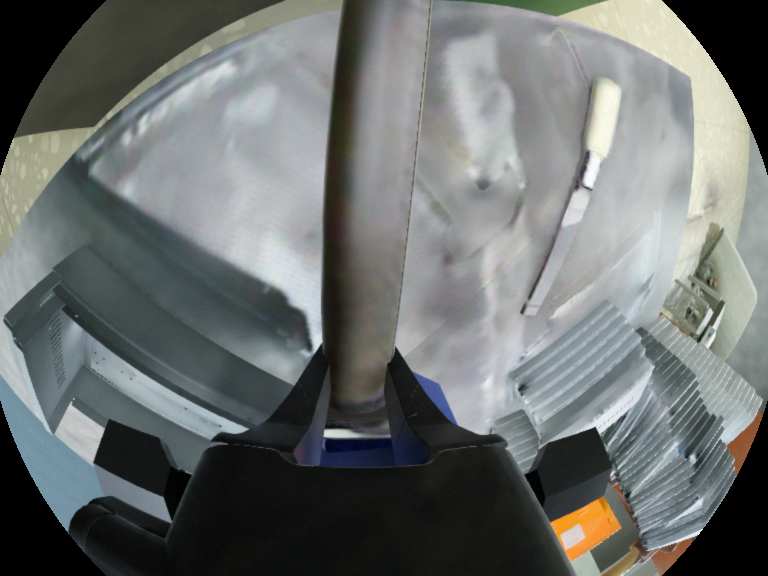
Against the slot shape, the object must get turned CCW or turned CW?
CCW

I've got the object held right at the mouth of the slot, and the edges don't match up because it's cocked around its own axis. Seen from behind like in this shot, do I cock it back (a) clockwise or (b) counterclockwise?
b

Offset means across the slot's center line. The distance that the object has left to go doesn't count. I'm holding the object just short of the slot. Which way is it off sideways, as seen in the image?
Left.

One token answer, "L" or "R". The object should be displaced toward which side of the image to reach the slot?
R

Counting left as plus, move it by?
-5.8 mm

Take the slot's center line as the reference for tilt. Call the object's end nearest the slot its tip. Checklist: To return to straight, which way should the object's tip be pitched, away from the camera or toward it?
The tip should be pitched 5° toward the camera.
